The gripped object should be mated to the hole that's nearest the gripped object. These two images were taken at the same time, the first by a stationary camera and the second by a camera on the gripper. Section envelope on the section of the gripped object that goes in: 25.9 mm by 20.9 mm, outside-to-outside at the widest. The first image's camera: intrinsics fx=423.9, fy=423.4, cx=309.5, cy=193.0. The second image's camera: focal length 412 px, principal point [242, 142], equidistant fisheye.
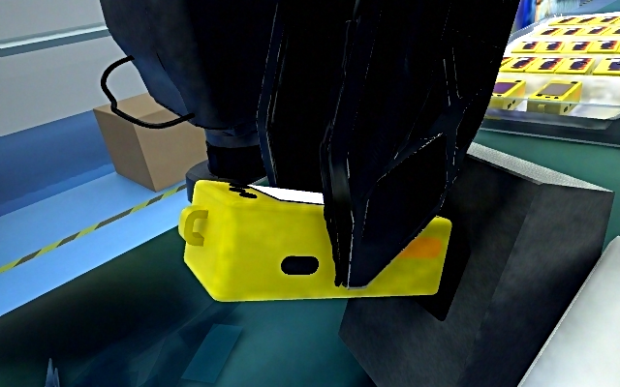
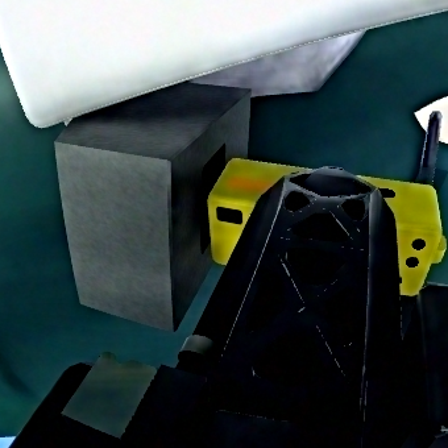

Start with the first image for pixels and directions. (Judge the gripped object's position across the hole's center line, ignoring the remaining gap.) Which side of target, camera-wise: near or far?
Near.

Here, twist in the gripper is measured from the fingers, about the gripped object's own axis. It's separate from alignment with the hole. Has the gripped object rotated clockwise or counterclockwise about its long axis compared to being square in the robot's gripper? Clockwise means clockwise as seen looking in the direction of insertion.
counterclockwise

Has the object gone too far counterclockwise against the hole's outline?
Yes

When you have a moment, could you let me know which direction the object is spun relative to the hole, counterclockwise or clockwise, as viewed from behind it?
Counterclockwise

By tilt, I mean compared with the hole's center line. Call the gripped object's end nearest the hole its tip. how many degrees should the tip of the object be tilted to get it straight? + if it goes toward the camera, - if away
+2°

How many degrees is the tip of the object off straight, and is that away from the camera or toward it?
2°, away from the camera

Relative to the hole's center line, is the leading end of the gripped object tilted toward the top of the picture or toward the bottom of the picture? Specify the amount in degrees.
2° down

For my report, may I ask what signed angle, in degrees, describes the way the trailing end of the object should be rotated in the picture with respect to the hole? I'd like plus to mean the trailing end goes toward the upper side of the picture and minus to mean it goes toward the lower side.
-2°

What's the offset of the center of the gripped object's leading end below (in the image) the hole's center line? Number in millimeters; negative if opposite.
-4.5

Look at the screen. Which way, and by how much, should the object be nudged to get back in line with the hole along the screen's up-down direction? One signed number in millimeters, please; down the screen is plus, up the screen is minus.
+4.5 mm
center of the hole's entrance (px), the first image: [421, 260]
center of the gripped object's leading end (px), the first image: [413, 244]
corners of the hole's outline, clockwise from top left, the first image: [402, 203], [472, 247], [442, 326], [380, 271]
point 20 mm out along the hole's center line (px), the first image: [364, 261]
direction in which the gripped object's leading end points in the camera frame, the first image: [0.85, 0.10, 0.51]
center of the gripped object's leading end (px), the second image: [219, 210]
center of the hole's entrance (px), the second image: [213, 197]
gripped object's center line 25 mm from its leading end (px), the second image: [304, 224]
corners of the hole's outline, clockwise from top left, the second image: [226, 141], [223, 219], [200, 257], [201, 168]
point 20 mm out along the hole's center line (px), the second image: [279, 208]
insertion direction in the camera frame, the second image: [-0.97, -0.13, 0.21]
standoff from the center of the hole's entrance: 3.2 mm
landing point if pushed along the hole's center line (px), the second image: [209, 208]
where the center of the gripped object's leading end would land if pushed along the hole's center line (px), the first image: [422, 244]

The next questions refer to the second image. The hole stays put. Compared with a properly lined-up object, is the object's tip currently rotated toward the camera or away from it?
The tip is rotated 2° away from the camera.

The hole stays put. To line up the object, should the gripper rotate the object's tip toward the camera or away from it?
Rotate the tip 2° toward the camera.
